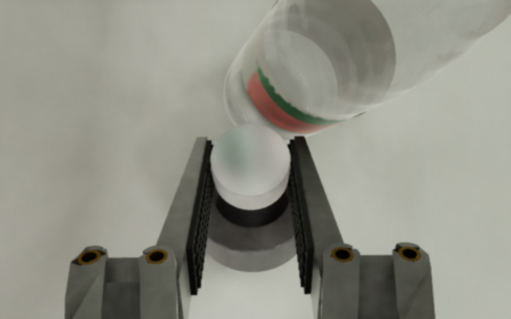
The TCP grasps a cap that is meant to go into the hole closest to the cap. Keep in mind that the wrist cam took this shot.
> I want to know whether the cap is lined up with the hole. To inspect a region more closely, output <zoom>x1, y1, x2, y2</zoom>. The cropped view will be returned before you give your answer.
<zoom>170, 130, 310, 270</zoom>
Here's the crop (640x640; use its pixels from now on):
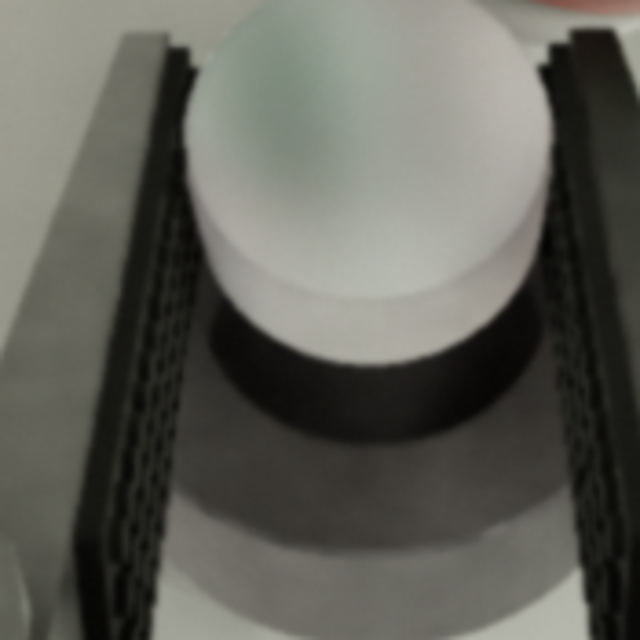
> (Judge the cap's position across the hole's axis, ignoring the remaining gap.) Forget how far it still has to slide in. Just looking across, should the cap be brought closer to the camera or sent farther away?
farther away
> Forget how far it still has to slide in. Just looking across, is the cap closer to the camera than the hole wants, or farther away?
closer
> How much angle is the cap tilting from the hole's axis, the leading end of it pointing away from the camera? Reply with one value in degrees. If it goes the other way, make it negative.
12
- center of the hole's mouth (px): (374, 289)
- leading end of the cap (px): (370, 208)
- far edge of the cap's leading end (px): (364, 58)
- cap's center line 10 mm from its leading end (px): (369, 167)
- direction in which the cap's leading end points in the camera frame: [0.00, 0.42, 0.91]
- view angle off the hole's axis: 32°
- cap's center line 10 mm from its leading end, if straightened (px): (368, 148)
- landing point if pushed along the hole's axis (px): (374, 305)
